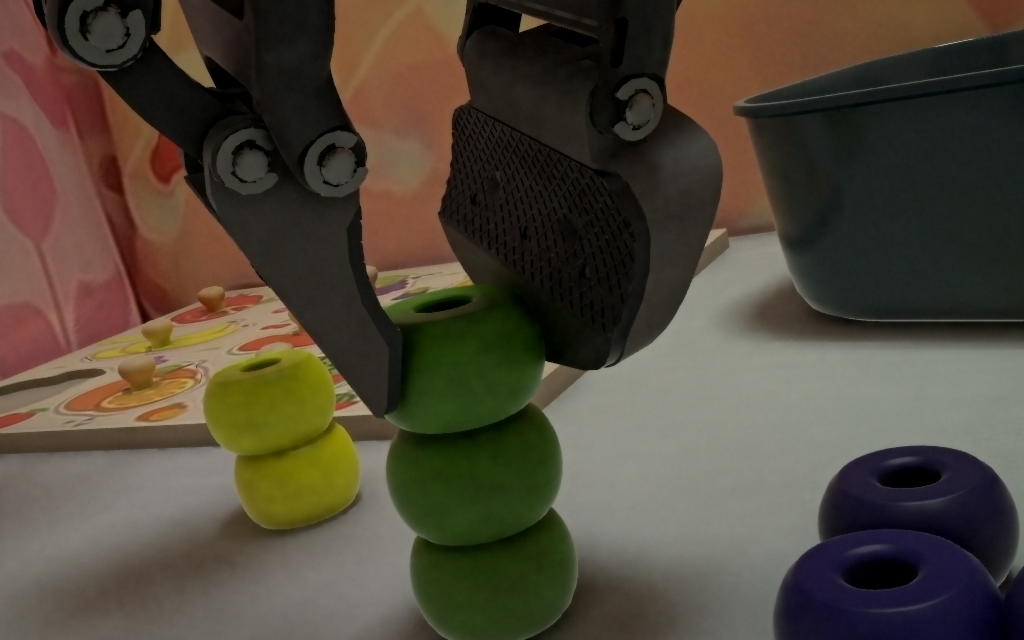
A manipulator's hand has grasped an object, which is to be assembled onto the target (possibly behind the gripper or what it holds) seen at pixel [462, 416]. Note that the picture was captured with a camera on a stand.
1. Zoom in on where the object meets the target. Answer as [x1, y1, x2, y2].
[340, 230, 620, 510]
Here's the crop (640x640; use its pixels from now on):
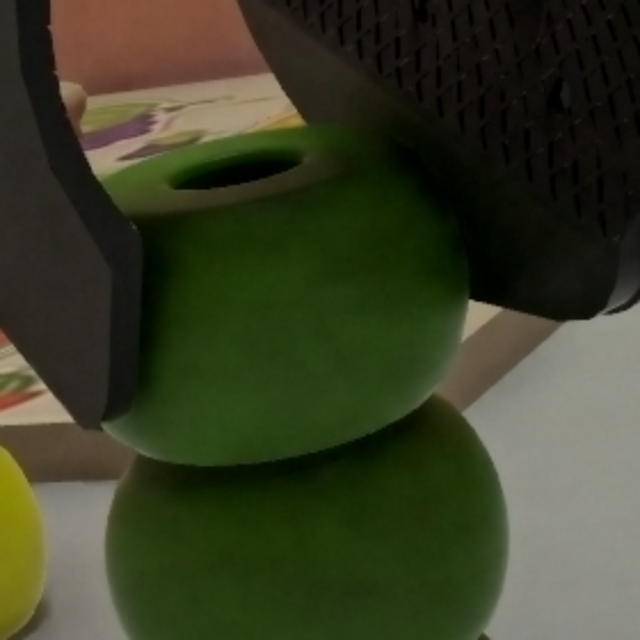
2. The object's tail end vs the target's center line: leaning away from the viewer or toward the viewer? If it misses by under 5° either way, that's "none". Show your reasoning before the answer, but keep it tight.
If it were straight, the object would be seen about 74° from end-on
It's seen about 72° from end-on
Its tail end leans 74 - 72 = 2° toward the viewer, so its leading end points away from the viewer
Final answer: none
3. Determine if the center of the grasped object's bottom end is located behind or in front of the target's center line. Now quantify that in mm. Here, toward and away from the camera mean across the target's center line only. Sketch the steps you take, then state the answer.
Leading end at (284, 407), target at (280, 426)
Gap along the axis ≈ 1.9 mm
Pushed straight on, it lands at (289, 431)
Its miss has a component of 7.8 px toward the viewer
Scale that way ≈ 3.87 px/mm
Offset = 7.8 / 3.87 = 2.0 mm
Final answer: 2.0 mm in front
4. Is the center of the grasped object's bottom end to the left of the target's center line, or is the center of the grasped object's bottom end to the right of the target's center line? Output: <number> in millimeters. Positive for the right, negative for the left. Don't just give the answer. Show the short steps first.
Leading end at (284, 407), target at (280, 426)
Gap along the axis ≈ 1.9 mm
Pushed straight on, it lands at (289, 431)
Its miss has a component of 8.2 px to the right
Scale that way ≈ 13.26 px/mm
Offset = 8.2 / 13.26 = 0.6 mm
Final answer: 0.6
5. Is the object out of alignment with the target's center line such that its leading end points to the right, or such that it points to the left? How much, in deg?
2° left
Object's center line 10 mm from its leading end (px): (258, 281)
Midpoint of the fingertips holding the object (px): (263, 366)
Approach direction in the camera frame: [0.21, 0.95, 0.22]
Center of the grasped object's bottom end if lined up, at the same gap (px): (274, 402)
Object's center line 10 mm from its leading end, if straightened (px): (255, 281)
